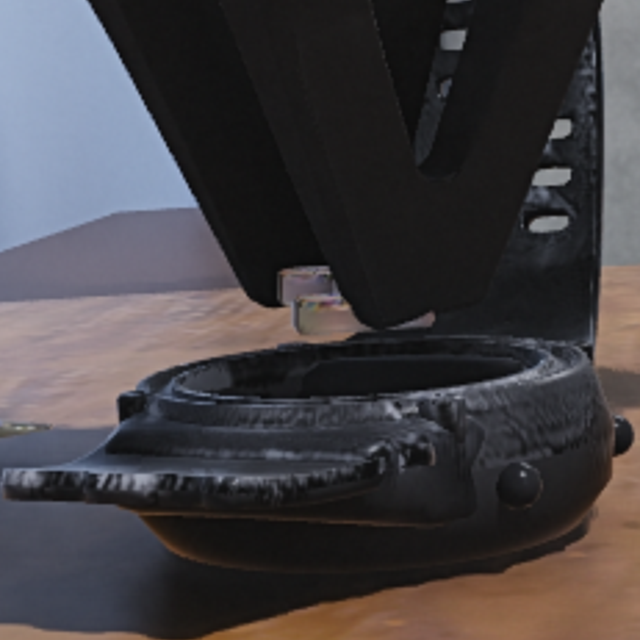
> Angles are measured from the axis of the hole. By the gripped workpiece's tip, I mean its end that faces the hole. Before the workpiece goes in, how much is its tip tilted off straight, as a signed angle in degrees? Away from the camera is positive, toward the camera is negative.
+8°

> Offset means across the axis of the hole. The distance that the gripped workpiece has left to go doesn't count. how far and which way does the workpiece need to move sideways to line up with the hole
0.8 mm right

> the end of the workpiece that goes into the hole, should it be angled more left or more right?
right

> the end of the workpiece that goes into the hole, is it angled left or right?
left

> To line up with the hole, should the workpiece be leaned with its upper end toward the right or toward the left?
Its upper end should be leaned toward the left.
